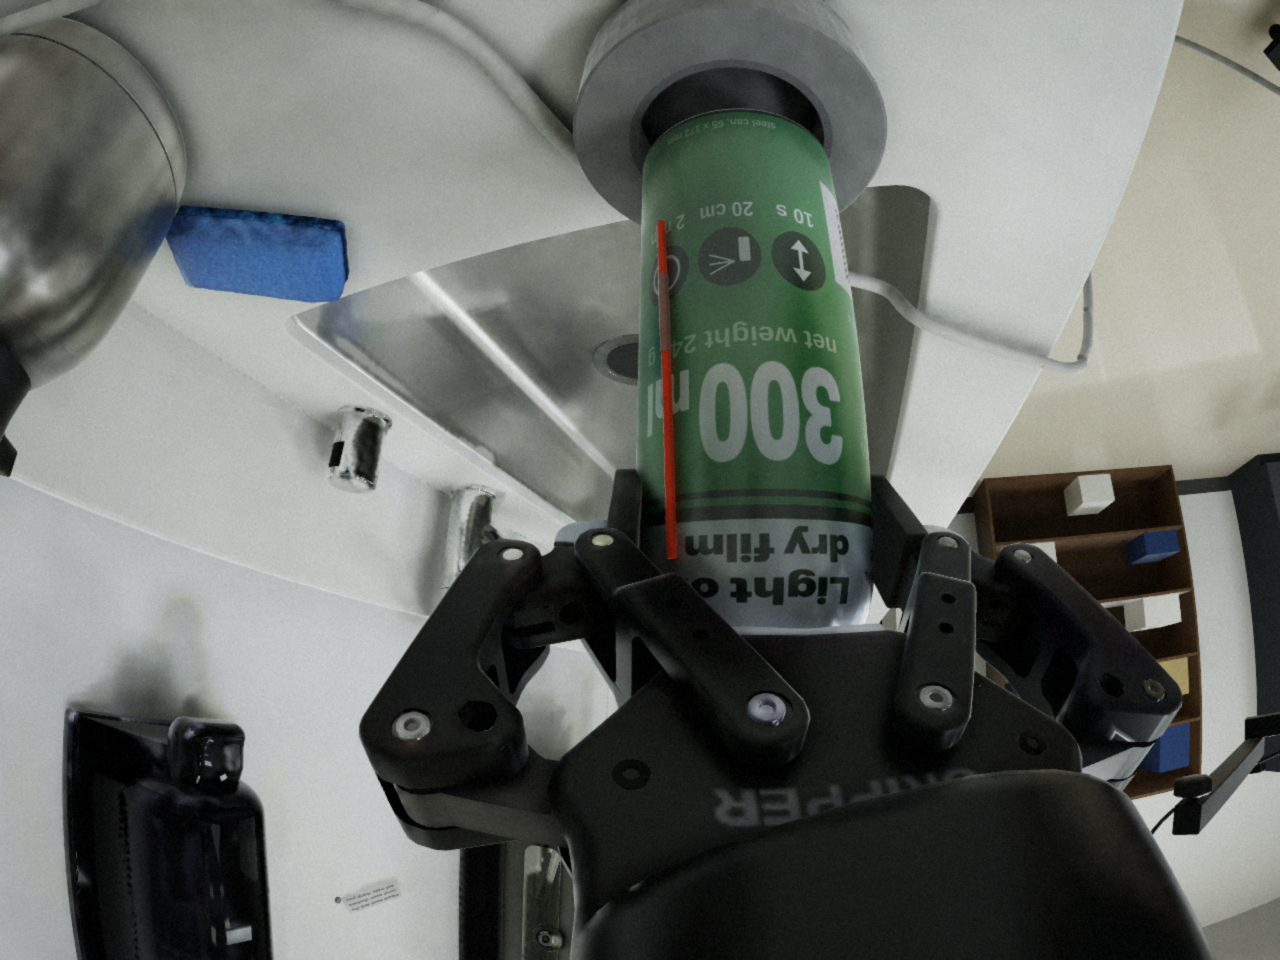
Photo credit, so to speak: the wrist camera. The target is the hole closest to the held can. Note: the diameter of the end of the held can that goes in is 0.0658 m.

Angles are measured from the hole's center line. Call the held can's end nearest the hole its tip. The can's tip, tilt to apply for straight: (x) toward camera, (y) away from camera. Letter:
y
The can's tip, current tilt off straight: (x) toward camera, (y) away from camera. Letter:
x
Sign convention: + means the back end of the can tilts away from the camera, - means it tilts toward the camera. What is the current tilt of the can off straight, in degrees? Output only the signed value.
+8
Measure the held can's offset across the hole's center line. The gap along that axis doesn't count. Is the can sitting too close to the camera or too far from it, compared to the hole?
Too far
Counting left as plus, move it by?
1 mm
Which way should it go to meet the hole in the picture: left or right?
Left
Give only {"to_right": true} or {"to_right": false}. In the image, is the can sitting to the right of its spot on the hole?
{"to_right": true}
